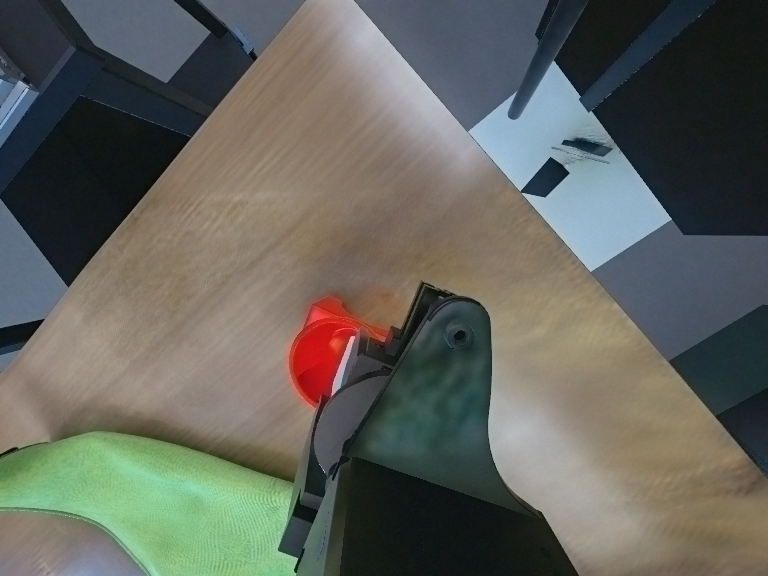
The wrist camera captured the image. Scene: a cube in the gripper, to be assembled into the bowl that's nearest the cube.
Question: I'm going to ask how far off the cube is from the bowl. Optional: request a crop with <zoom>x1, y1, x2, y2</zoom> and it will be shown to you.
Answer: <zoom>240, 190, 520, 470</zoom>
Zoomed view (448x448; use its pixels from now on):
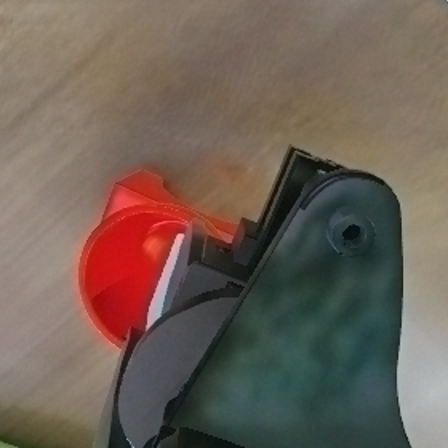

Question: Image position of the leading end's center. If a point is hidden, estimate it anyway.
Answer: (205, 284)

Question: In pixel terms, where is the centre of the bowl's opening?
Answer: (154, 285)

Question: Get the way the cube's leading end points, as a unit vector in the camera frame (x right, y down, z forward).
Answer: [-0.09, -0.19, 0.98]

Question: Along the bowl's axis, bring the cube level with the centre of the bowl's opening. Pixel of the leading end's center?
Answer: (212, 273)

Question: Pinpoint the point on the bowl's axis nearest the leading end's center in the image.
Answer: (144, 296)

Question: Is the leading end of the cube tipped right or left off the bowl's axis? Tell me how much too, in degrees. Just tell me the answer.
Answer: Left, 16°

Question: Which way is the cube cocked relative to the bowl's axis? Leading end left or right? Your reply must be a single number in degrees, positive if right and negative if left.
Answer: -16

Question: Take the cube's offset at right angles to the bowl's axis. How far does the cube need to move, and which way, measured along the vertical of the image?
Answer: 4.6 mm toward the bottom

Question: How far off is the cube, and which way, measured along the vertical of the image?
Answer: 4.6 mm toward the top

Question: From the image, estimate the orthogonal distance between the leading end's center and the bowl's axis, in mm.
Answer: 17.5 mm
